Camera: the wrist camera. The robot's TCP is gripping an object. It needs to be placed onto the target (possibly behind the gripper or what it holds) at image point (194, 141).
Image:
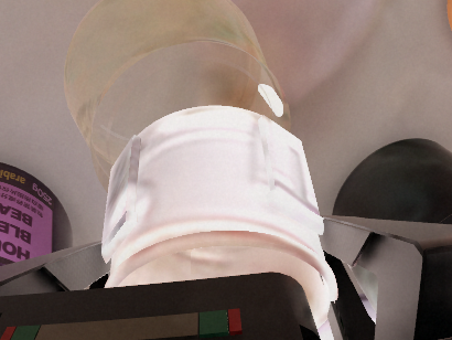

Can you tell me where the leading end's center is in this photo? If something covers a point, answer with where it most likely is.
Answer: [211, 178]
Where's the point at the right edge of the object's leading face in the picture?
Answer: [301, 155]
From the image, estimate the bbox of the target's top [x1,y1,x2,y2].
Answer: [90, 41, 290, 225]
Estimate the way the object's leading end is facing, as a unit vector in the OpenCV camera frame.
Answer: [-0.10, -0.77, 0.63]
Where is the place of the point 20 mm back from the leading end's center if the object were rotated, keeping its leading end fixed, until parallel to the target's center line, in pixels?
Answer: [227, 211]
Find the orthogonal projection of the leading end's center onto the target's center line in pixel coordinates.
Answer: [200, 155]
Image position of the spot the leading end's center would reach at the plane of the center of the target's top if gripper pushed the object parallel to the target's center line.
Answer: [205, 164]
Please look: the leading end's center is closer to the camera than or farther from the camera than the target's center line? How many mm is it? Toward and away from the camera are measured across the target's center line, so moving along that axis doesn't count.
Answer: 10.5 mm farther
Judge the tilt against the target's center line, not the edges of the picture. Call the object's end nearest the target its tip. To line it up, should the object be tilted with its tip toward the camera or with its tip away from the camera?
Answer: Tilt it 8° with its tip away from the camera.
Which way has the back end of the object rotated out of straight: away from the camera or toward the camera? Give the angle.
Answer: Away from the camera, 8°
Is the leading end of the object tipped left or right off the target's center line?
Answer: Right
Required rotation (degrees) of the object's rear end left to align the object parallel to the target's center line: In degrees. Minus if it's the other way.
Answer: -15
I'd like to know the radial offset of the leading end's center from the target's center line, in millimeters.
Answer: 10.5
